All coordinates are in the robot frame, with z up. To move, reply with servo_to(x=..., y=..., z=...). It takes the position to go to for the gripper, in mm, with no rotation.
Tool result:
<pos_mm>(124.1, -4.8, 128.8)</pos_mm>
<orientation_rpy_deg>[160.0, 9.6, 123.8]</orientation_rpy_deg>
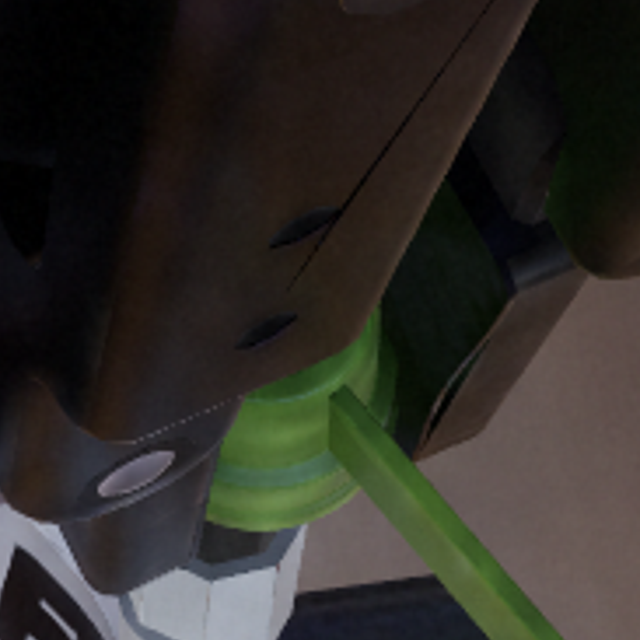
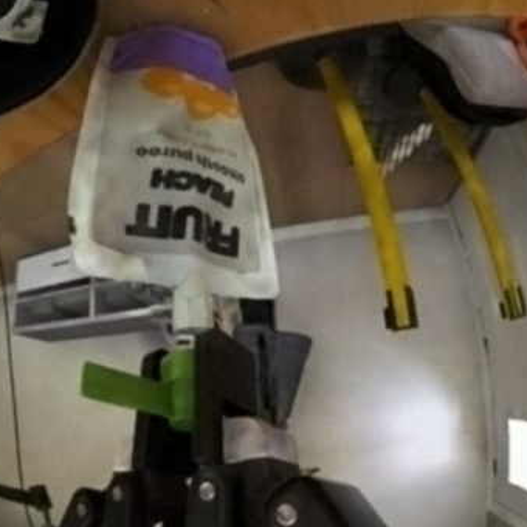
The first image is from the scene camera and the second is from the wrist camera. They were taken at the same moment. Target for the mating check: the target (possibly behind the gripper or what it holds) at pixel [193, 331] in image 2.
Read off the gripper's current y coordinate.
-4.8 mm

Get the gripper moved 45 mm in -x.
servo_to(x=79.1, y=-4.8, z=128.8)
